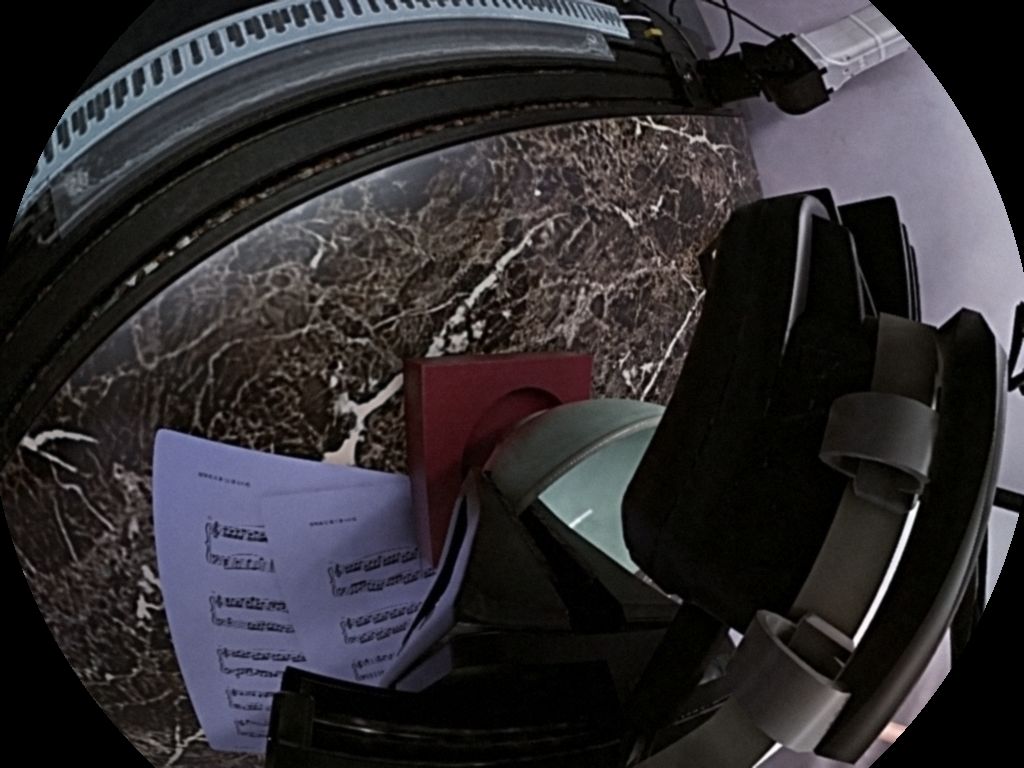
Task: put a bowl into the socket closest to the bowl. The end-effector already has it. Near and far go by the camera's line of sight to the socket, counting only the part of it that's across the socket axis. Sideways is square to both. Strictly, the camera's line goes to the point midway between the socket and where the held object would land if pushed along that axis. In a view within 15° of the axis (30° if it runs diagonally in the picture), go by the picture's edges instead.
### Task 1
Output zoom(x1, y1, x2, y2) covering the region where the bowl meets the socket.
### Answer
zoom(370, 300, 680, 610)
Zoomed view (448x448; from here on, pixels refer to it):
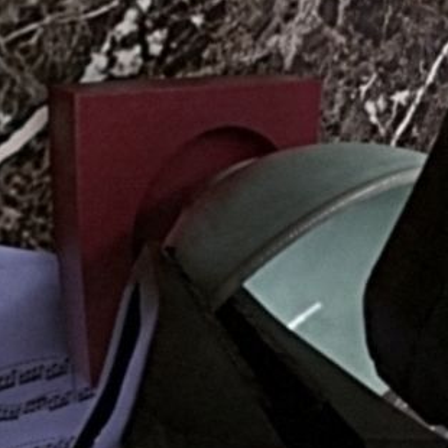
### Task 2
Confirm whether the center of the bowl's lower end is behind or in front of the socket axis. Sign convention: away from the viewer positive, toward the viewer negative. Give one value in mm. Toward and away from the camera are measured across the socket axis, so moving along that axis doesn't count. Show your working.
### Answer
Leading end at (244, 226), socket at (220, 226)
Gap along the axis ≈ 10.9 mm
Pushed straight in, it lands at (226, 217)
Its miss has a component of 0.5 px away from the viewer
Scale that way ≈ 1.97 px/mm
Offset = 0.5 / 1.97 = 0.3 mm
Final answer: 0.3
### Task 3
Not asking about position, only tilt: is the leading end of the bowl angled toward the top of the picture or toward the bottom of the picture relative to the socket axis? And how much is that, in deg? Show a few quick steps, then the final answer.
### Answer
Leading end at (244, 226)
50 mm back along its center line: (321, 324)
If it were straight, that would be at (352, 279)
The difference has a component of 53.7 px toward the bottom of the picture
At about 3.41 px/mm, that's 53.7 / 3.41 = 15.7 mm
Its rear end leans asin(15.7 / 50) = 18° that way, so its leading end points toward the top of the picture
Final answer: 18° up
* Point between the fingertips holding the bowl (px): (173, 260)
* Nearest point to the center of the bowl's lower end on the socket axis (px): (238, 236)
